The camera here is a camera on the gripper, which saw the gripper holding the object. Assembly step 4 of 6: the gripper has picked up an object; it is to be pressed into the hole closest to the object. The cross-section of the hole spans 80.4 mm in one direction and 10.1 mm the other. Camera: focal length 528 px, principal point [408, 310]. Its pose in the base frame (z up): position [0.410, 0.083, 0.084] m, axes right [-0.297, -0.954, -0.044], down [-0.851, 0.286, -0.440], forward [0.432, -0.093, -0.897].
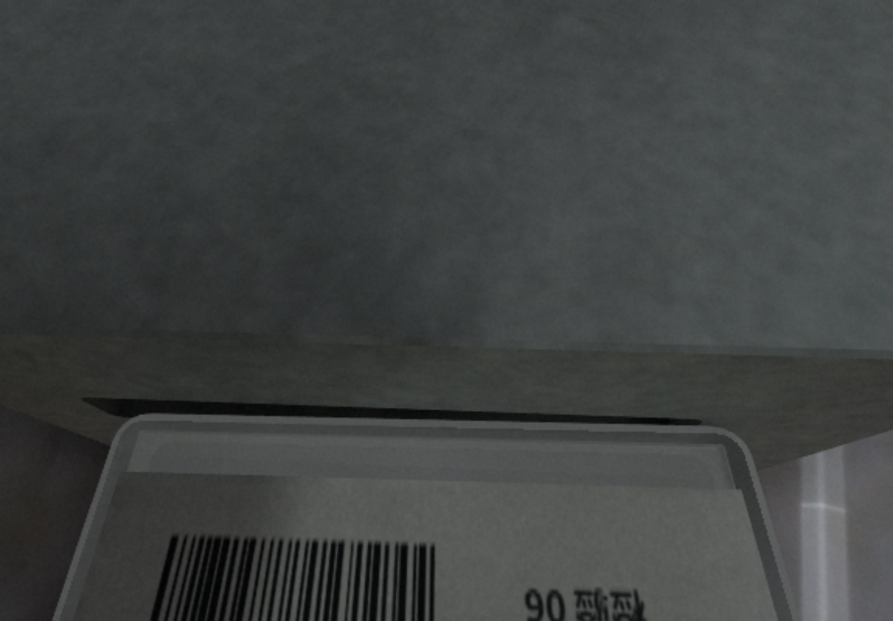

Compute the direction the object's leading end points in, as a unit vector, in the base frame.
[0.94, -0.34, -0.09]

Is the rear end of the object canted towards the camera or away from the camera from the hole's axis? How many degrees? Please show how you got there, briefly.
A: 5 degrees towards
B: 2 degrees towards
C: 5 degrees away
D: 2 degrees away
If it were straight, the object would be seen about 76° from end-on
It's seen about 71° from end-on
Its rear end leans 76 - 71 = 5° towards the camera, so its leading end points away from the camera
Answer: A

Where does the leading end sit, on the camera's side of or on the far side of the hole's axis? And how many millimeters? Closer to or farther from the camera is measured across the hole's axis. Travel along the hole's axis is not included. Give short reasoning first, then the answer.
Leading end at [424, 425], hole at [382, 418]
Gap along the axis ≈ 0.9 mm
Pushed straight in, it lands at [424, 418]
Its miss has a component of 1.5 px towards the camera
Scale that way ≈ 1.89 px/mm
Offset = 1.5 / 1.89 = 0.8 mm
Answer: 0.8 mm to the camera's side

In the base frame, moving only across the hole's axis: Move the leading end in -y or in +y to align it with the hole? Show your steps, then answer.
Move right ≈ -5.6 mm, along [-0.34, -0.94, -0.07]
Move away from the camera ≈ 0.8 mm, along [0.02, 0.06, -1.00]
y: -5.6 × -0.94 + 0.8 × 0.06 = 5.3 mm
Answer: +y

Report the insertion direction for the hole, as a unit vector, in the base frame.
[0.94, -0.34, 0.00]

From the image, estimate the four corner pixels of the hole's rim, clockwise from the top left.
[74, 396], [708, 419], [674, 438], [115, 416]

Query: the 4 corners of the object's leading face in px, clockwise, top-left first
[128, 406], [740, 422], [708, 444], [158, 428]

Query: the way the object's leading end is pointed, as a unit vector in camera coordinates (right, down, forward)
[0.04, -0.85, 0.52]

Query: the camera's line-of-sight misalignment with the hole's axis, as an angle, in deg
76
